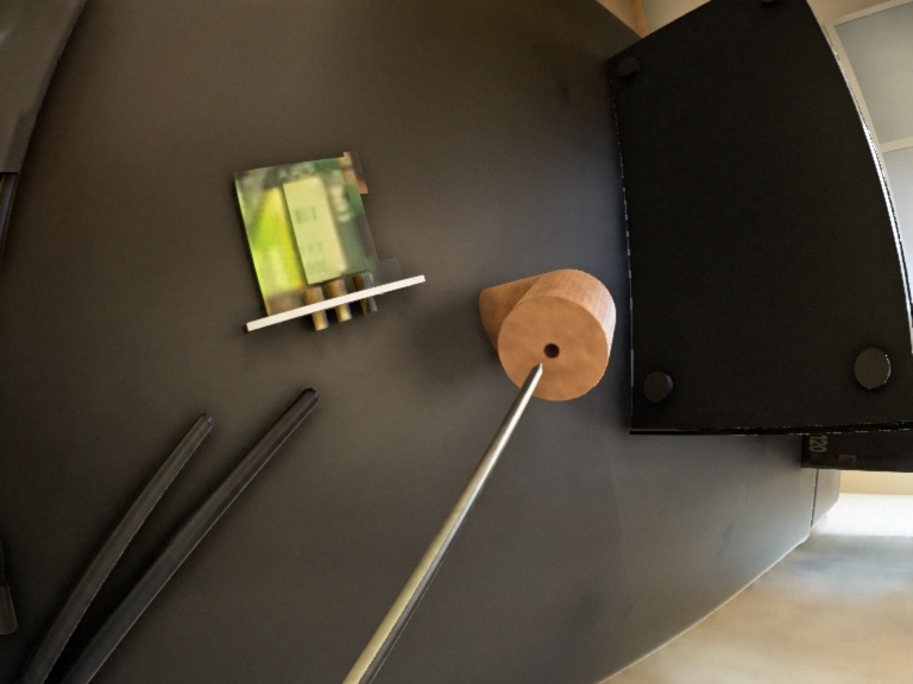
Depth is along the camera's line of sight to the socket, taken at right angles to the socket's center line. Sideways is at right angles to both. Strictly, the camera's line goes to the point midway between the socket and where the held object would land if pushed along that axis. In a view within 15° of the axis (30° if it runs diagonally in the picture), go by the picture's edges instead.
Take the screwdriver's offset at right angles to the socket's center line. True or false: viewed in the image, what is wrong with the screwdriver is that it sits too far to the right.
False
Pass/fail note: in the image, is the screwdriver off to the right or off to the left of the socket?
Off to the left
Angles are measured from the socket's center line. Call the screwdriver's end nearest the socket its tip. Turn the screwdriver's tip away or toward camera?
away
